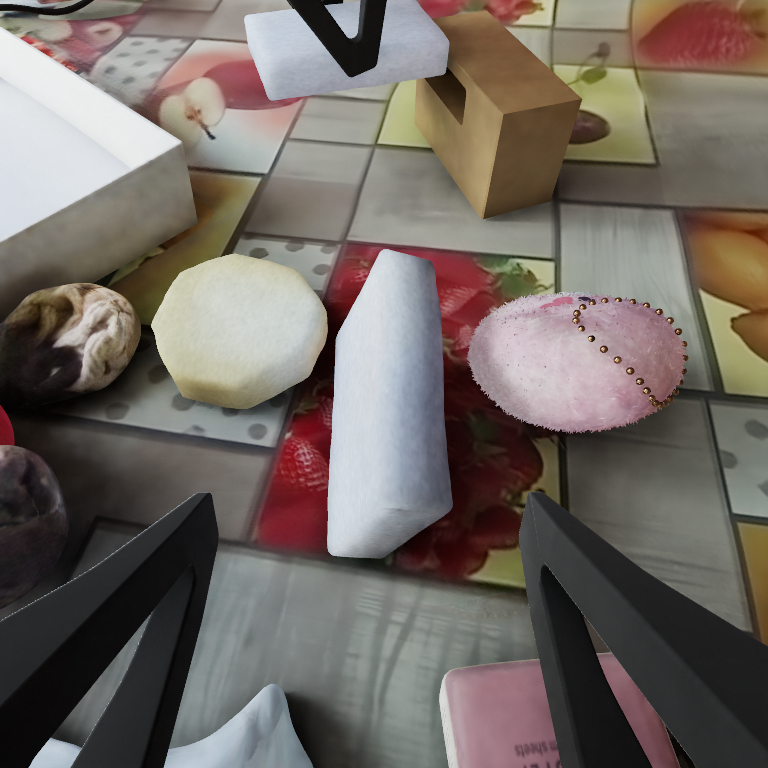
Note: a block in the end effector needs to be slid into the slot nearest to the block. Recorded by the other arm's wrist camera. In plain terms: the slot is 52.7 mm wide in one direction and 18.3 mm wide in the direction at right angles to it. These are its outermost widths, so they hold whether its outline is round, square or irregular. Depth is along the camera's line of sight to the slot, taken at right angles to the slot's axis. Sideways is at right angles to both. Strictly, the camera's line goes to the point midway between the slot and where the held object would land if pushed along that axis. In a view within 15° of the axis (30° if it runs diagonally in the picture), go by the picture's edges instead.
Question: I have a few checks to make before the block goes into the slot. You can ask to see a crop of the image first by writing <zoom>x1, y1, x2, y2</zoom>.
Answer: <zoom>180, 0, 550, 370</zoom>
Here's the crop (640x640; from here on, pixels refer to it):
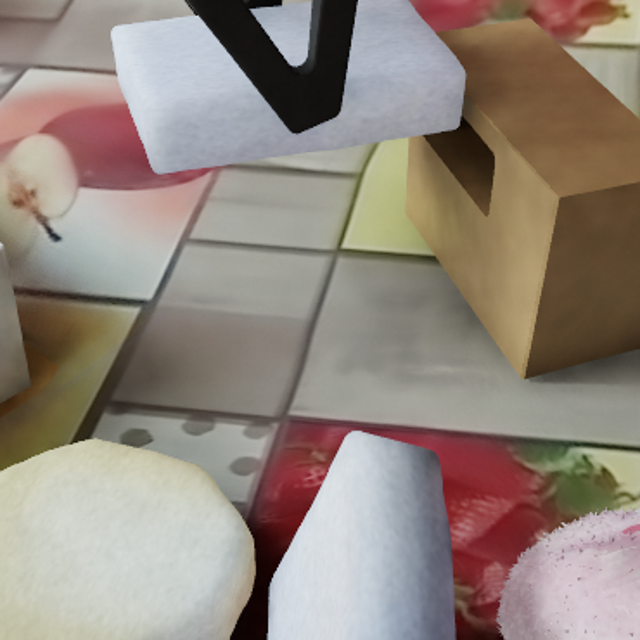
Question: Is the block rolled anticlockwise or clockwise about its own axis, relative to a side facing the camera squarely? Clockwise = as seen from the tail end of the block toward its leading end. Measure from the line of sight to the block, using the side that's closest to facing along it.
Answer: Clockwise
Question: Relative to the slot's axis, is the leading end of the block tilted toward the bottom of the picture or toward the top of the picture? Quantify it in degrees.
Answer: Down, 1°
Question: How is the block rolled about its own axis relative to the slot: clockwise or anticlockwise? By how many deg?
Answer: Clockwise, 2°
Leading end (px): [432, 58]
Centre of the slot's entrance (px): [455, 143]
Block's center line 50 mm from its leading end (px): [268, 79]
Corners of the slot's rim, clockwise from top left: [424, 71], [496, 155], [488, 219], [420, 134]
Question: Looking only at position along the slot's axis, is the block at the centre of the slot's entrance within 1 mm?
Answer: Yes
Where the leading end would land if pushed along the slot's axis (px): [435, 58]
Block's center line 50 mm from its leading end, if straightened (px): [269, 84]
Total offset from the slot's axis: 24.7 mm
